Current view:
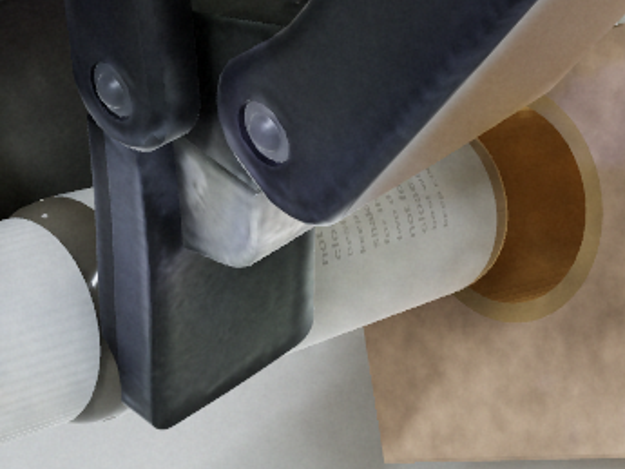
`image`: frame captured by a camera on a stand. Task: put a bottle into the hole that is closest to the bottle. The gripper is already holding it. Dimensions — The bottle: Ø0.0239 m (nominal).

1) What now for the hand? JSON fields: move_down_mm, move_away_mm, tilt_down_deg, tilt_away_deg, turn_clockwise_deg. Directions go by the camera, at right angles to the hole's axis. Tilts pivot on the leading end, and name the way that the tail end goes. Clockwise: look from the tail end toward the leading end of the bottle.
{"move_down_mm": 1.6, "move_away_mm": -8.3, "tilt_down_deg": -4, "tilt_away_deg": -1, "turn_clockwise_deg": 0}
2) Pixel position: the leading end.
(444, 200)
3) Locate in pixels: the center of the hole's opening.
(503, 202)
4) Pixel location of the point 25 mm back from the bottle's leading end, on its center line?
(310, 239)
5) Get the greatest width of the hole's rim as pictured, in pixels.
204
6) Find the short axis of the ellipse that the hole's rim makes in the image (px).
157
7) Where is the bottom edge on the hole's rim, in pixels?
(520, 303)
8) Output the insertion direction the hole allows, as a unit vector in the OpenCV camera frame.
[0.59, -0.07, 0.81]
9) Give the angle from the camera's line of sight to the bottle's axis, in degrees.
42
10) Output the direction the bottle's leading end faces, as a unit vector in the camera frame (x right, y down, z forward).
[0.58, -0.15, 0.80]
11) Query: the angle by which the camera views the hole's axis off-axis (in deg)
39
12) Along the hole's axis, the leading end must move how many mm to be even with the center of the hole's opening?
2.0 mm
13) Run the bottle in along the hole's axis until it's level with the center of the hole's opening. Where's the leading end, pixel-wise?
(454, 198)
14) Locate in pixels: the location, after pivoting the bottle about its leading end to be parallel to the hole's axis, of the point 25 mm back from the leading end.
(308, 223)
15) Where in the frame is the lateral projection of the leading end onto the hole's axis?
(493, 203)
